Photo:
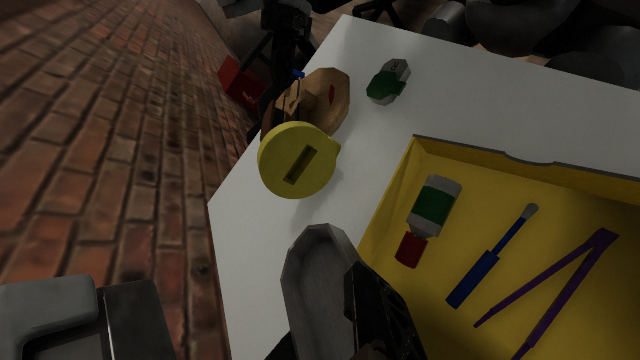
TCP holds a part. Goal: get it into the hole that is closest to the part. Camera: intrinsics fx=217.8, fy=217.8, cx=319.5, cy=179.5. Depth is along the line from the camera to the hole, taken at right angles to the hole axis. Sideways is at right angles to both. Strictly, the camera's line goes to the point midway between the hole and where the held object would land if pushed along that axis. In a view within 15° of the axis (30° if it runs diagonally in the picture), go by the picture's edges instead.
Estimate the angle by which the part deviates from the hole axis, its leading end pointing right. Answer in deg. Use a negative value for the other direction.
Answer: 1

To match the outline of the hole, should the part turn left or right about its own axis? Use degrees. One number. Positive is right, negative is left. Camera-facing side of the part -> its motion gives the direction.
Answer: -2

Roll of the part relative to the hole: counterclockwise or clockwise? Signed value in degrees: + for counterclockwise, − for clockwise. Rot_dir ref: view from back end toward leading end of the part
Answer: -2

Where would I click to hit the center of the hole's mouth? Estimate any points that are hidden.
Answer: (300, 165)

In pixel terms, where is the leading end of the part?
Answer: (305, 240)

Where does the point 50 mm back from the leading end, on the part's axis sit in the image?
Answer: (326, 292)

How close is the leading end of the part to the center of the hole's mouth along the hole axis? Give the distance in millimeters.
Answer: Can't tell exactly from this far: probably 118 to 151 mm. A closer look would settle it.

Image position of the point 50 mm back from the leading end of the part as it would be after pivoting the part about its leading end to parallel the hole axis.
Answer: (327, 292)

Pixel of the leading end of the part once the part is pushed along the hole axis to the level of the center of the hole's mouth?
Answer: (276, 169)
